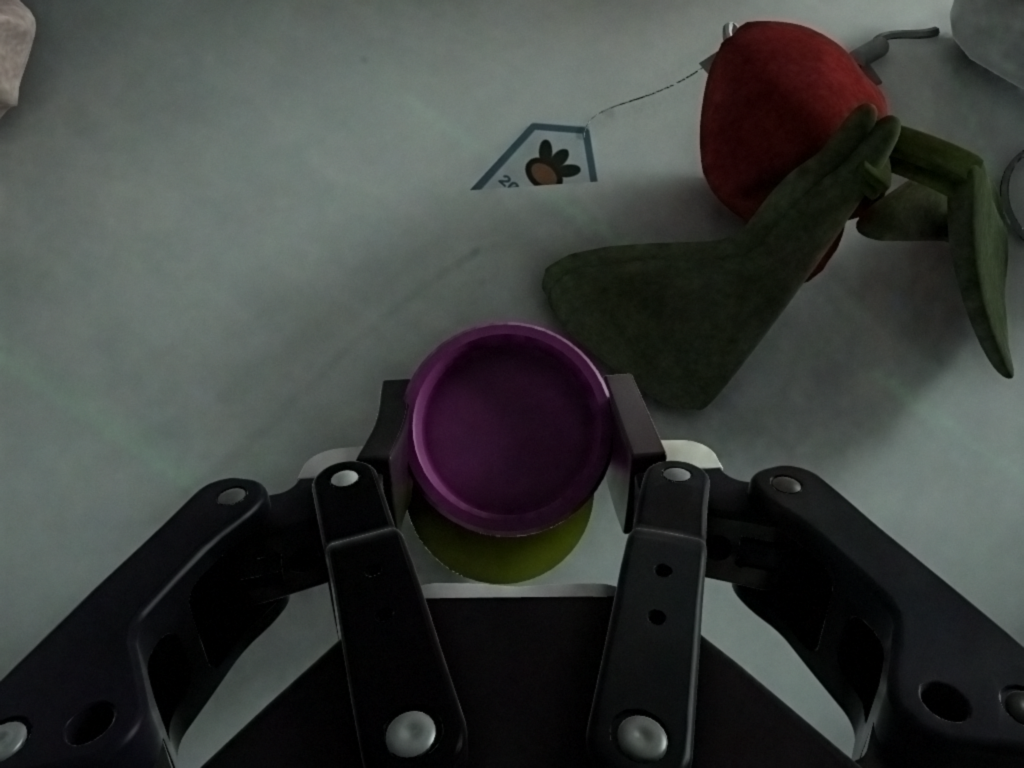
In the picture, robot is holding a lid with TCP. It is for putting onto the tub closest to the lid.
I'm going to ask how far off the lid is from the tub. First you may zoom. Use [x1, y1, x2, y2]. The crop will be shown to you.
[300, 220, 790, 710]
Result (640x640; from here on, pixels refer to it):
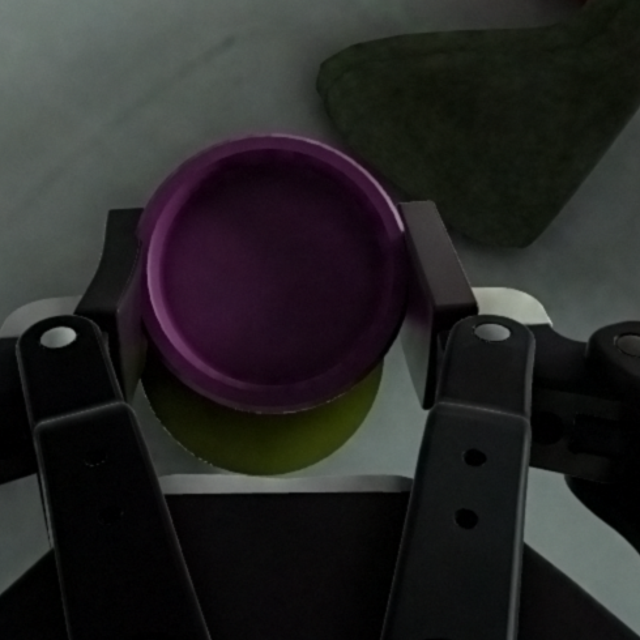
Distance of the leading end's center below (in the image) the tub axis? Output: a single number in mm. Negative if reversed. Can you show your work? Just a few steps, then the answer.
Leading end at (271, 273), tub at (263, 343)
Gap along the axis ≈ 5.2 mm
Pushed straight on, it lands at (266, 278)
Its miss has a component of 65.5 px toward the top of the picture
Scale that way ≈ 5.33 px/mm
Offset = 65.5 / 5.33 = 12.3 mm
=> -12.3
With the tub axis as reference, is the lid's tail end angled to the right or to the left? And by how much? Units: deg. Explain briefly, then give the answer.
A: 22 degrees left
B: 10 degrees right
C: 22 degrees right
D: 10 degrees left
Leading end at (271, 273)
10 mm back along its center line: (272, 261)
If it were straight, that would be at (282, 261)
The difference has a component of 9.6 px to the left
At about 5.72 px/mm, that's 9.6 / 5.72 = 1.7 mm
Its tail end leans asin(1.7 / 10) = 10° that way, so its leading end points to the right
=> D
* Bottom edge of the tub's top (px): (262, 477)
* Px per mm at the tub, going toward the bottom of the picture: 5.4
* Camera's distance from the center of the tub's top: 16.4 cm
